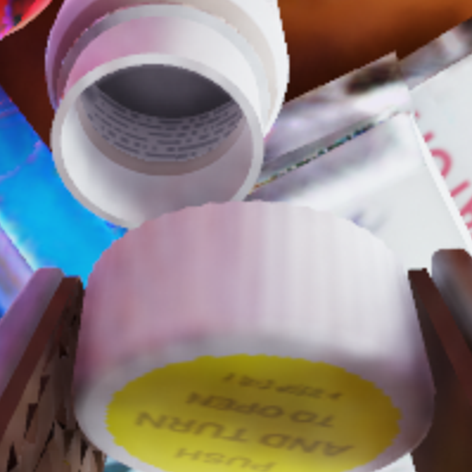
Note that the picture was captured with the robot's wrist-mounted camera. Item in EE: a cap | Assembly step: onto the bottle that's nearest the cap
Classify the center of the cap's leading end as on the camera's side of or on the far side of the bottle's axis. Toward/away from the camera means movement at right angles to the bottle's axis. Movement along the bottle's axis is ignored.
Far side
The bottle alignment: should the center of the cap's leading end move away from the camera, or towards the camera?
Towards
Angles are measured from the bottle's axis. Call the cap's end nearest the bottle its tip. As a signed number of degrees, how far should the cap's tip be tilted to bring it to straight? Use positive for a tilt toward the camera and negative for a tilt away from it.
-11°
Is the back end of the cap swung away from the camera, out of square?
Yes
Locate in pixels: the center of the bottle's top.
[156, 151]
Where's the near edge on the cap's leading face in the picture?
[256, 200]
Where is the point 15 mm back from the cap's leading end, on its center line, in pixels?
[248, 429]
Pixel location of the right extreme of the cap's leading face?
[405, 312]
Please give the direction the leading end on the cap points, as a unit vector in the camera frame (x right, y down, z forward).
[0.07, -0.71, 0.70]
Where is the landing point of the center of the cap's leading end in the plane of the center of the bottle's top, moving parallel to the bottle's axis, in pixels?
[236, 183]
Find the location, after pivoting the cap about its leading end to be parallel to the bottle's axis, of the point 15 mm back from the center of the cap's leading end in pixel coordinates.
[247, 414]
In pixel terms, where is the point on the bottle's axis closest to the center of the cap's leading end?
[141, 269]
